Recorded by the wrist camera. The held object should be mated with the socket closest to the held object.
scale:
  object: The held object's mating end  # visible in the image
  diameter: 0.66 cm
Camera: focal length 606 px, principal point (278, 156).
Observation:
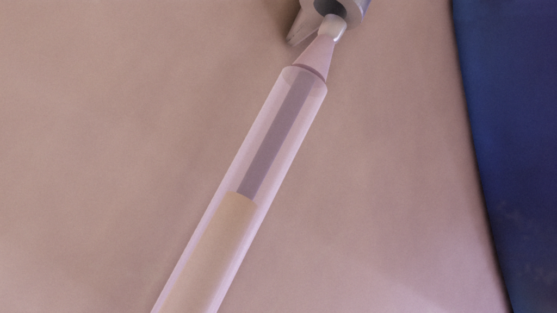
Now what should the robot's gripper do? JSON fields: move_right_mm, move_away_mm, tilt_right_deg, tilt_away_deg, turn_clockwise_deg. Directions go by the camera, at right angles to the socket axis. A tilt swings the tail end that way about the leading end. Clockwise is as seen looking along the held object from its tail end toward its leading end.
{"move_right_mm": -2.2, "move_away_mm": -2.1, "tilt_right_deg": 2, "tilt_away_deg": 1, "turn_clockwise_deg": 0}
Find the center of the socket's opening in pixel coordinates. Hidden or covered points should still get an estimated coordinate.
(330, 8)
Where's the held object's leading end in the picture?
(335, 22)
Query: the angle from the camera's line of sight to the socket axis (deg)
57
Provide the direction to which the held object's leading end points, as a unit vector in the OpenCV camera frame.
[0.43, -0.83, 0.35]
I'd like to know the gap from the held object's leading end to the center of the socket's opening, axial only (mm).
1.1
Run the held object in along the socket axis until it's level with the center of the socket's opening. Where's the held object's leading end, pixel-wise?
(337, 18)
